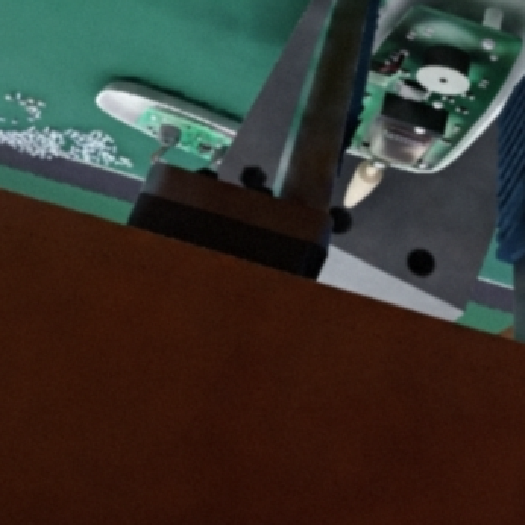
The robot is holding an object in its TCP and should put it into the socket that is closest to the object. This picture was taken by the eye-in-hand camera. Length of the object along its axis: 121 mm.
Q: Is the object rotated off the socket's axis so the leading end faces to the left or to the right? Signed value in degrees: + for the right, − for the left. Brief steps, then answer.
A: Leading end at x=348, y=203
50 mm back along its center line: x=396, y=133
If it were straight, that would be at x=396, y=132
The difference has a component of 0.8 px to the right
At about 4.14 px/mm, that's 0.8 / 4.14 = 0.2 mm
Its tail end leans asin(0.2 / 50) = 0° that way
Answer: 0

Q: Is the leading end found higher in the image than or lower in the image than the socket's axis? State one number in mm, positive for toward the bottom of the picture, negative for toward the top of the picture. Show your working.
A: Leading end at x=348, y=203, socket at x=337, y=220
Gap along the axis ≈ 10.3 mm
Pushed straight in, it lands at x=340, y=215
Its miss has a component of 5.6 px toward the top of the picture
Scale that way ≈ 3.36 px/mm
Offset = 5.6 / 3.36 = 1.7 mm
Answer: -1.7

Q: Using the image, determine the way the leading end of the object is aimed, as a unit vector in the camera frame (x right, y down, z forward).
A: [-0.25, 0.45, 0.86]

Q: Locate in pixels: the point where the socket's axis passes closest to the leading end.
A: x=345, y=208
